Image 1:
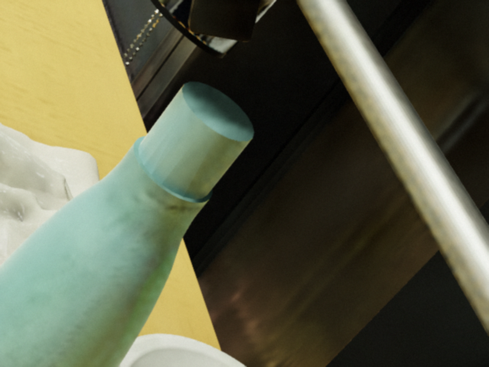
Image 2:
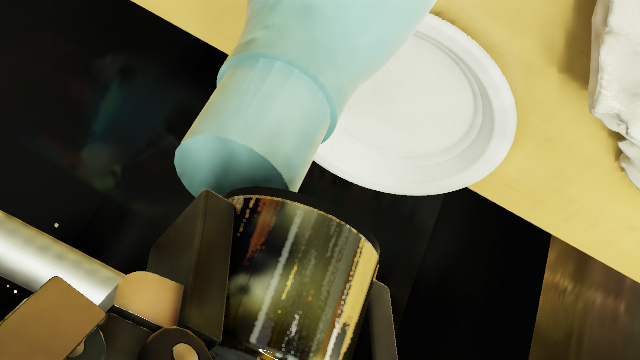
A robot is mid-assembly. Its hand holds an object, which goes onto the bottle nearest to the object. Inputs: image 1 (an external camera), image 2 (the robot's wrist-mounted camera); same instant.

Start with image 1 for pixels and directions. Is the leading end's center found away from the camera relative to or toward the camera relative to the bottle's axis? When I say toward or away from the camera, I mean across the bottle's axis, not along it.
Away

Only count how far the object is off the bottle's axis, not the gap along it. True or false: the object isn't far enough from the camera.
False

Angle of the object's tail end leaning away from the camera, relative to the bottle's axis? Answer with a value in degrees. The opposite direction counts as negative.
10

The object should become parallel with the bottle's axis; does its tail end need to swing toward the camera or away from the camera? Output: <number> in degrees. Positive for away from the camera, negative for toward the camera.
-10

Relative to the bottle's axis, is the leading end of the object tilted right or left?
Left

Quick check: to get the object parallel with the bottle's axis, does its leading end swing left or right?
Right

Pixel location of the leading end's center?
[184, 24]

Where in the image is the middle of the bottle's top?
[218, 110]

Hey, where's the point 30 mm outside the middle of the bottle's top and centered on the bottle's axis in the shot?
[266, 49]

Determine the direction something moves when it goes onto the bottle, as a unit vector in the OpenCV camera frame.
[-0.57, 0.70, 0.43]

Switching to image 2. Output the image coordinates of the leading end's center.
[299, 229]

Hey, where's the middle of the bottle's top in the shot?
[231, 182]

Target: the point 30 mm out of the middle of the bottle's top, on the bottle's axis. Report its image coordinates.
[179, 277]

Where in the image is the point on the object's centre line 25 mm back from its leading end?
[261, 335]

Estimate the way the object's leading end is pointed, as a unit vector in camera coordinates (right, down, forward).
[0.30, -0.83, 0.47]

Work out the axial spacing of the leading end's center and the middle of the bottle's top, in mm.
18 mm

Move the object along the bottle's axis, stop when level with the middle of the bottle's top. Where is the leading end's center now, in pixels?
[326, 171]

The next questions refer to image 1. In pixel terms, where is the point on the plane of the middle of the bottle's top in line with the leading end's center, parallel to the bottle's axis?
[158, 61]

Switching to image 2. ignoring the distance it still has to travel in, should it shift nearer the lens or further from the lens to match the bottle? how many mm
further from the lens, 21 mm
